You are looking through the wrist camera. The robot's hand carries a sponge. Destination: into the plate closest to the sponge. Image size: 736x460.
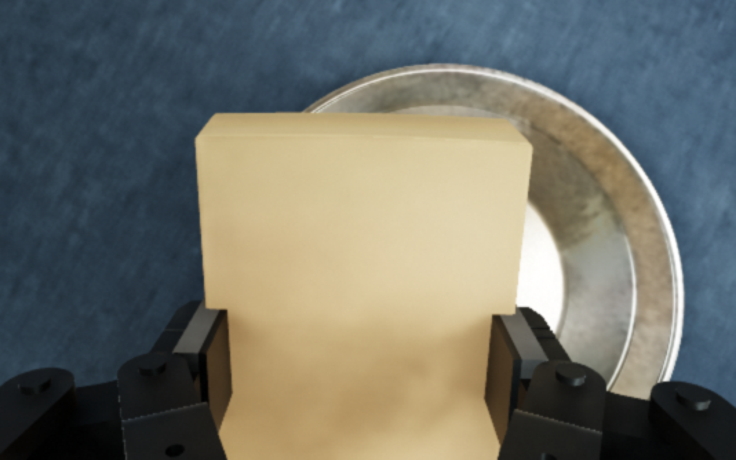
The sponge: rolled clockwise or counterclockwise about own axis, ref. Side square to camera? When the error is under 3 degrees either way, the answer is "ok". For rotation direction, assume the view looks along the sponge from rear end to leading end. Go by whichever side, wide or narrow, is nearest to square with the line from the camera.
ok

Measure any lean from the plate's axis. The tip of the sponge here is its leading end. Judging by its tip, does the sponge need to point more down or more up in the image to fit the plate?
down

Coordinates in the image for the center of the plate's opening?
[445, 295]

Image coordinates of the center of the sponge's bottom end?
[358, 305]

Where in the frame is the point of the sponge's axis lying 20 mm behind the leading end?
[358, 348]

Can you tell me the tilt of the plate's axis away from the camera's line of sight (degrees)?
12.0 degrees

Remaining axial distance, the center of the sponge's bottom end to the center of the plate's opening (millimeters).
Hard to tell when looking along the axis: roughly 17 to 37 mm. A side view would settle it.

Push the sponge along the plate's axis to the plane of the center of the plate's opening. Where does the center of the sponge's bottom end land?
[360, 291]

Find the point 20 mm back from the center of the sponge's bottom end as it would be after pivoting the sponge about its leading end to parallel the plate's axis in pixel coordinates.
[357, 321]
